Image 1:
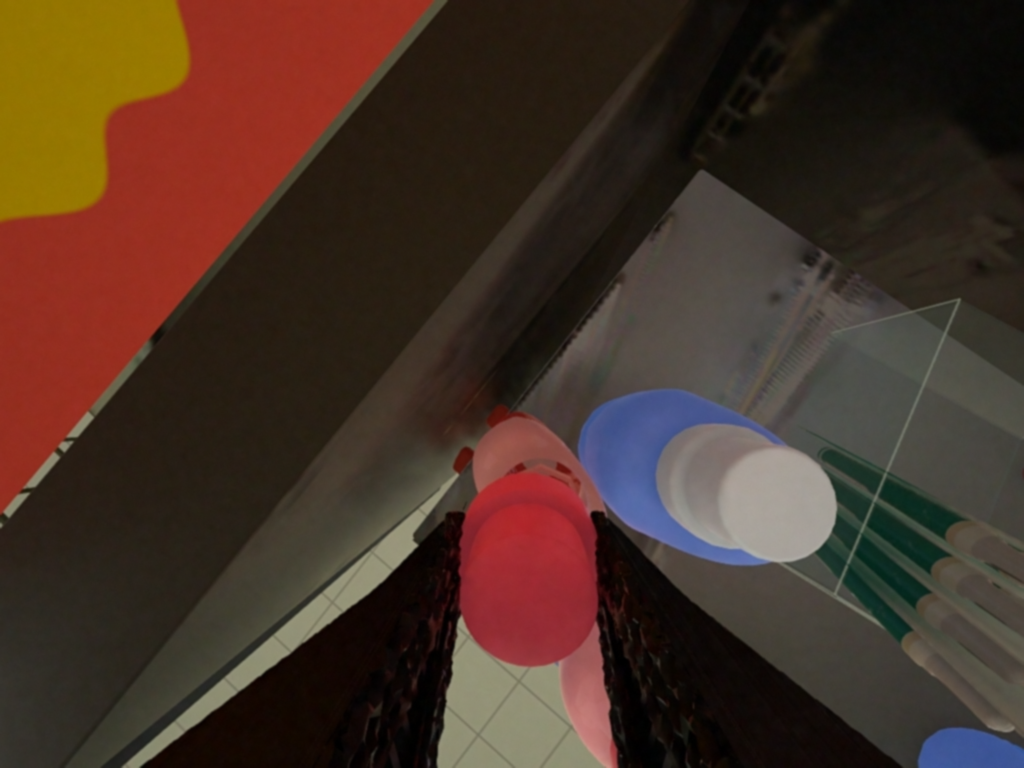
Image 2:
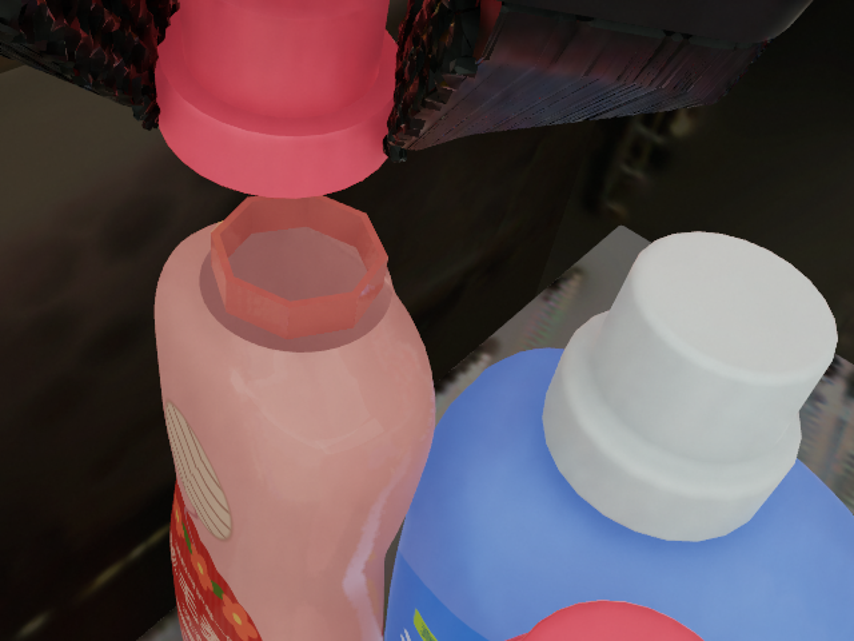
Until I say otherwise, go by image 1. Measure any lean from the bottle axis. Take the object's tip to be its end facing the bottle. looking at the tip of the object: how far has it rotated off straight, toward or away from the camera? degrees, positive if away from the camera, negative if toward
-7°
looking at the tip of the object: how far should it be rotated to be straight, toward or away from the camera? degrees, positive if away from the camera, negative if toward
+7°
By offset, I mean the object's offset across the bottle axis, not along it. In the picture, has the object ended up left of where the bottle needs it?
Yes
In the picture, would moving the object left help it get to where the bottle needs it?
No
